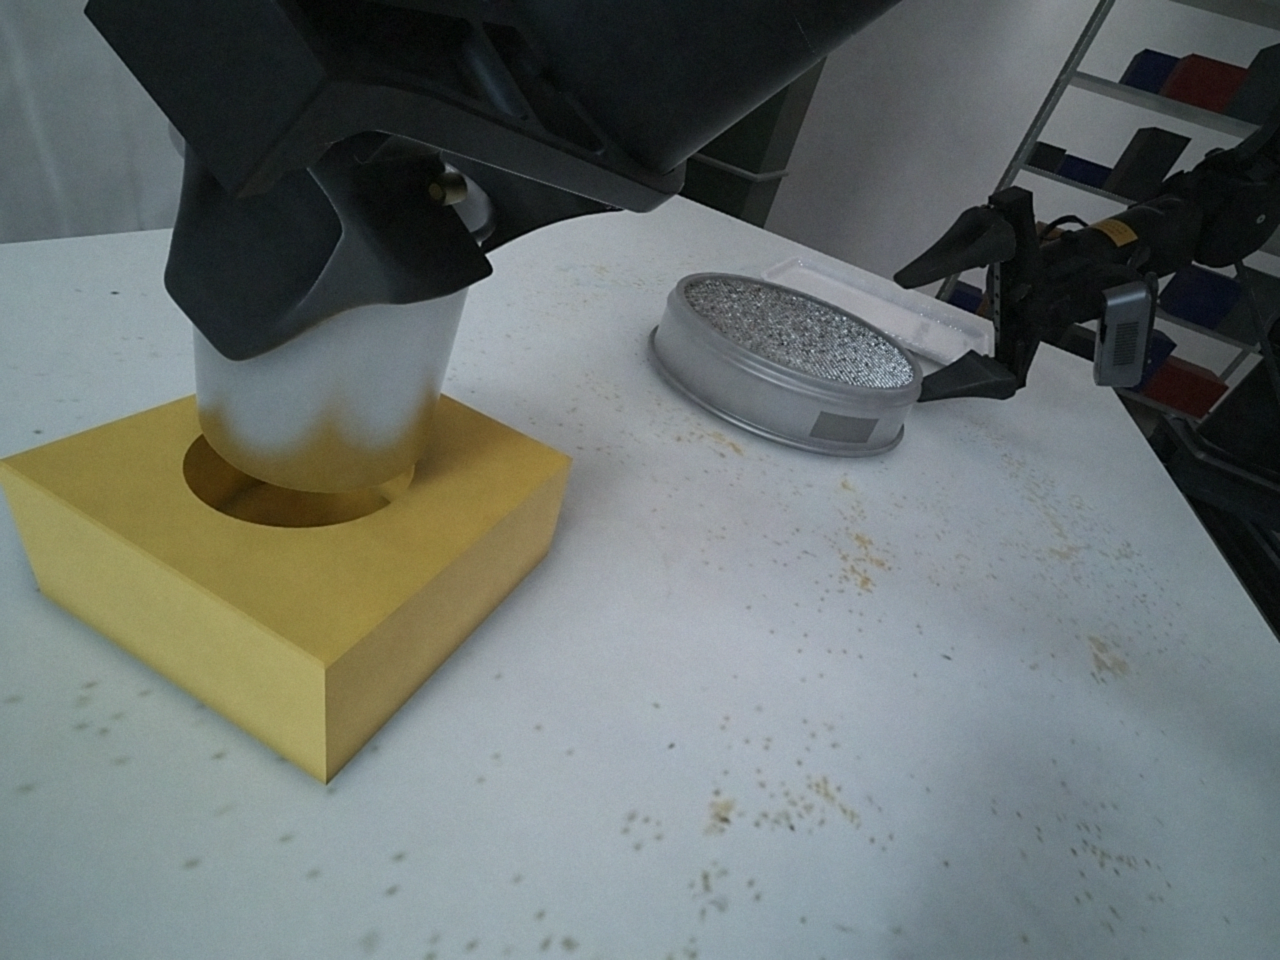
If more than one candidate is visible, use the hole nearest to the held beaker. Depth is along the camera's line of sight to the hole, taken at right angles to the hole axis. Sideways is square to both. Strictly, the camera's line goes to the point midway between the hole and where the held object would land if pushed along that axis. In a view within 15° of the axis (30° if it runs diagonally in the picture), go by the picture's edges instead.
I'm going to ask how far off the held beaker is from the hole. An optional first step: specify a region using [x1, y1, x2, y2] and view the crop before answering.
[60, 150, 540, 630]
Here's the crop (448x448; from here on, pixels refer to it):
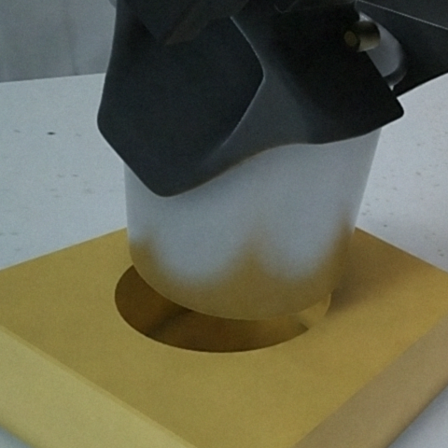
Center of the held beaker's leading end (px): (243, 258)
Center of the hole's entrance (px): (230, 289)
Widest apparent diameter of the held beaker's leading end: 207 px
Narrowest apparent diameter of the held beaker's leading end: 117 px
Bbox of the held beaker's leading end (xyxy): [132, 204, 338, 323]
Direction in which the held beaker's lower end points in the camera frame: [-0.38, 0.72, 0.58]
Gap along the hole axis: 12 mm
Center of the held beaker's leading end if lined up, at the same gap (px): (229, 259)
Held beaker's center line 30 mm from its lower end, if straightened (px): (242, 175)
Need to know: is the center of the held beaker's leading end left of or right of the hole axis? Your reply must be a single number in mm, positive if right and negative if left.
4
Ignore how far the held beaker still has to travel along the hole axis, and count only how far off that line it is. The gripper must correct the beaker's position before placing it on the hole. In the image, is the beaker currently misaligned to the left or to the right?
To the right
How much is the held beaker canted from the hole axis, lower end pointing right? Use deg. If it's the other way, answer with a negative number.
-5
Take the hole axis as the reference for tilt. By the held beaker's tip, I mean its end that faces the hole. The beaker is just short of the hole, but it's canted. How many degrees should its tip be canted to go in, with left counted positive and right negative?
-5°
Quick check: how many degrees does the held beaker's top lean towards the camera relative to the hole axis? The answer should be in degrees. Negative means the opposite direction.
6
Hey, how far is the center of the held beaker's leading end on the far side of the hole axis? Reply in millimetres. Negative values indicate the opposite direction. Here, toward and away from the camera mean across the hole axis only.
1
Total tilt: 8°
